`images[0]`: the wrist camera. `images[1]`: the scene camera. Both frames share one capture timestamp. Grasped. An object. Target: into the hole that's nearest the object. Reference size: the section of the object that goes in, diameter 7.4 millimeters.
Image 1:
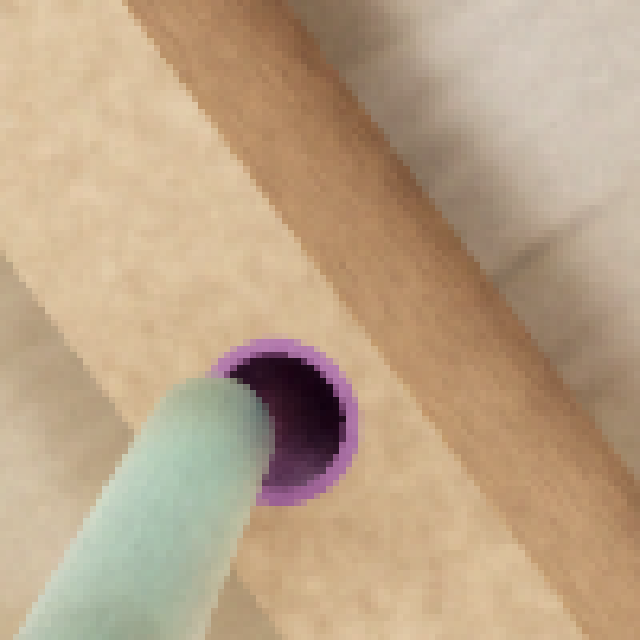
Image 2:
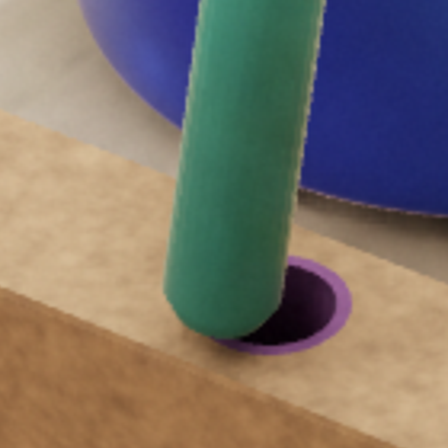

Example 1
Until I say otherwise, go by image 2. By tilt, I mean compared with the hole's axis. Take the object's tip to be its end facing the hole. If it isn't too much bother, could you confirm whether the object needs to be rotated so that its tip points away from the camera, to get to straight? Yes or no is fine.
Yes
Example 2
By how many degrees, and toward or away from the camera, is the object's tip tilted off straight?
3 degrees, toward the camera.
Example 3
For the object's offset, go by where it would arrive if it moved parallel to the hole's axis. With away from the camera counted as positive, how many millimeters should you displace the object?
1.8 mm
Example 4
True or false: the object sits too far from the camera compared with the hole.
False
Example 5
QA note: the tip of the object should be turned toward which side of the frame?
Right
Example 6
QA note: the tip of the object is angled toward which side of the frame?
Left
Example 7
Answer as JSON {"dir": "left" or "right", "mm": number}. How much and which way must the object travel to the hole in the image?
{"dir": "right", "mm": 3.2}
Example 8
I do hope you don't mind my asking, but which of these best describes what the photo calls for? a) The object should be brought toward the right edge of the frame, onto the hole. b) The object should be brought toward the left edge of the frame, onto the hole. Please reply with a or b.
a
